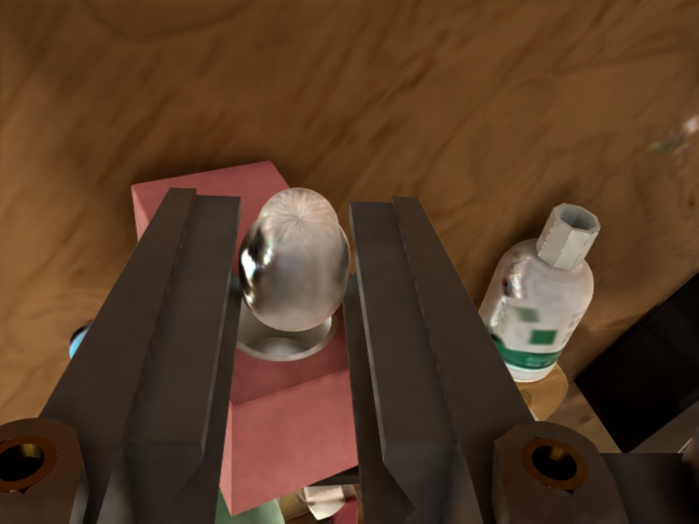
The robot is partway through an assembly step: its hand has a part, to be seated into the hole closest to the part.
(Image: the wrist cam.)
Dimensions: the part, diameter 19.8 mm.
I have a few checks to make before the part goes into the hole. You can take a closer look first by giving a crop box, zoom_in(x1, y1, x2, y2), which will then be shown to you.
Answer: zoom_in(120, 20, 510, 410)
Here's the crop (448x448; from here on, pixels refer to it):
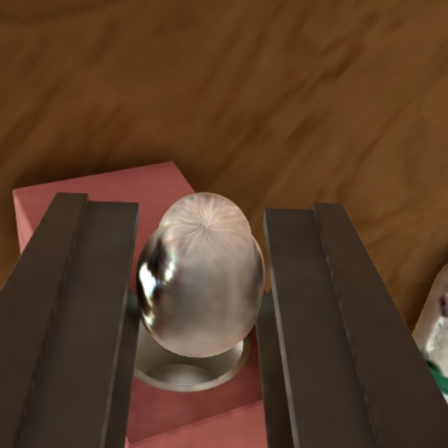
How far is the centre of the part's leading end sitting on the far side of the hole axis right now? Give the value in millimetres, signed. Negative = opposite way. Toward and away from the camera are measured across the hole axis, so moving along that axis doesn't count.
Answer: -1.4
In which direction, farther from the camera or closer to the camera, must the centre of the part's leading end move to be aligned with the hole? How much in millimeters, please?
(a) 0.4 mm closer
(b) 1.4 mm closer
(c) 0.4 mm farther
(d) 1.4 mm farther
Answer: d
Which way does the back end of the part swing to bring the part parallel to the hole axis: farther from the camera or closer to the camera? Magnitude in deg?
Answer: farther, 27°
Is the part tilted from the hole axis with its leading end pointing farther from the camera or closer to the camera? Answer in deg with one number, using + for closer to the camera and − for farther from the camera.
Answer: -27
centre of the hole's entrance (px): [184, 340]
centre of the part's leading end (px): [198, 303]
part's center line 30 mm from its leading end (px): [209, 227]
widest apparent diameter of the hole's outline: 119 px
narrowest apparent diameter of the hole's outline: 86 px
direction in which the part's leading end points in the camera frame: [-0.13, 0.36, 0.93]
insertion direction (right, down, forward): [-0.12, 0.74, 0.66]
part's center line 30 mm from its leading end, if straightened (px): [212, 148]
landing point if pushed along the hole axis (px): [194, 346]
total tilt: 27°
